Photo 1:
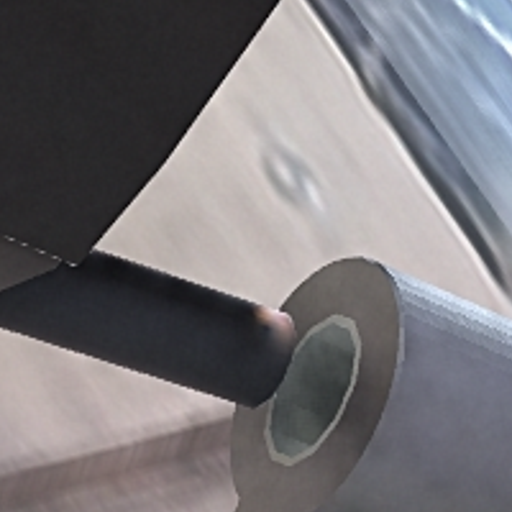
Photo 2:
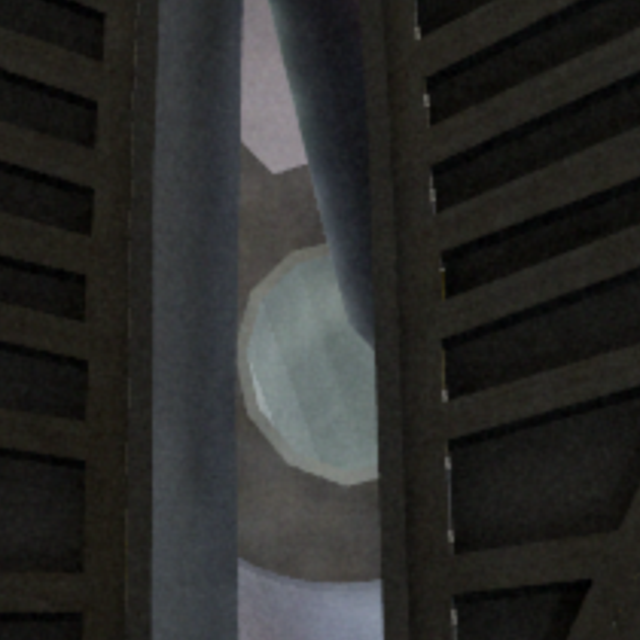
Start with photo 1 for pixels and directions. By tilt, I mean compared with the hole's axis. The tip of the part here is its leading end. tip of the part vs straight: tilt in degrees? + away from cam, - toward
-4°
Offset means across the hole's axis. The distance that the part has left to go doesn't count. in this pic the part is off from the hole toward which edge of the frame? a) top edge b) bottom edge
a
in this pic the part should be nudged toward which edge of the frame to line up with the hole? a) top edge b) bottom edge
b
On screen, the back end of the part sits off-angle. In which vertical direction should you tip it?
Up
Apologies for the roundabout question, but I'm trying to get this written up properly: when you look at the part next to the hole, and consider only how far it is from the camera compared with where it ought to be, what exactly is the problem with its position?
It's too far from the camera
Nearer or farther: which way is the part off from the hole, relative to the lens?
Farther
